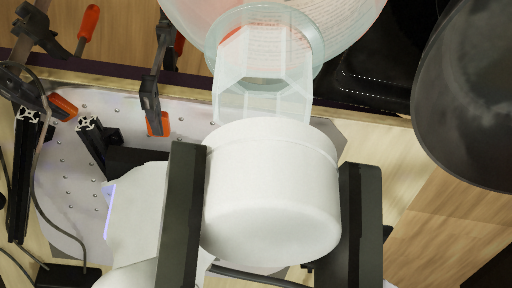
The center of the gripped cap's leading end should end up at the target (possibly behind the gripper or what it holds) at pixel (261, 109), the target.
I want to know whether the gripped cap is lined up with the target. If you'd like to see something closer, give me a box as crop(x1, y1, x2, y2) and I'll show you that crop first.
crop(160, 30, 410, 280)
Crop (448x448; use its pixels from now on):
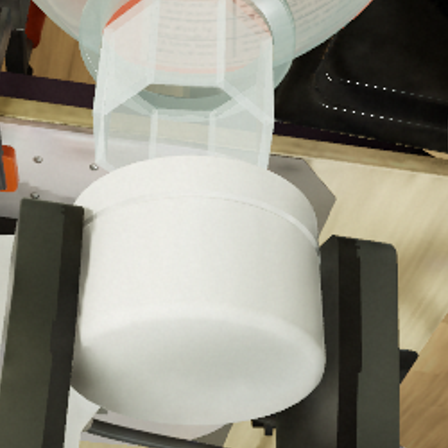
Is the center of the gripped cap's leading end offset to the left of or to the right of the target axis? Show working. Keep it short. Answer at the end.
Leading end at (192, 229), target at (182, 142)
Gap along the axis ≈ 14.9 mm
Pushed straight on, it lands at (195, 143)
Its miss has a component of 13.1 px to the right
Scale that way ≈ 7.35 px/mm
Offset = 13.1 / 7.35 = 1.8 mm
Answer: right
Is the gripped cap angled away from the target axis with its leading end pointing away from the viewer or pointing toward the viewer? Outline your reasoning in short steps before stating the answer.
Leading end at (192, 229)
20 mm back along its center line: (189, 374)
If it were straight, that would be at (188, 368)
The difference has a component of 6.4 px away from the viewer
At about 4.46 px/mm, that's 6.4 / 4.46 = 1.4 mm
Its back end leans asin(1.4 / 20) = 4° that way, so its leading end points toward the viewer
Answer: toward
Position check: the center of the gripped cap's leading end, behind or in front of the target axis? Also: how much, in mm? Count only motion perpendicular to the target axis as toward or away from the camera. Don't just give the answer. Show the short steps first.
Leading end at (192, 229), target at (182, 142)
Gap along the axis ≈ 14.9 mm
Pushed straight on, it lands at (195, 143)
Its miss has a component of 0.5 px away from the viewer
Scale that way ≈ 5.06 px/mm
Offset = 0.5 / 5.06 = 0.1 mm
Answer: behind, 0.1 mm
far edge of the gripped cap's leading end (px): (189, 292)
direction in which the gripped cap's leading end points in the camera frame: [0.03, -0.81, 0.58]
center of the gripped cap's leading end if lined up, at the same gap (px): (178, 228)
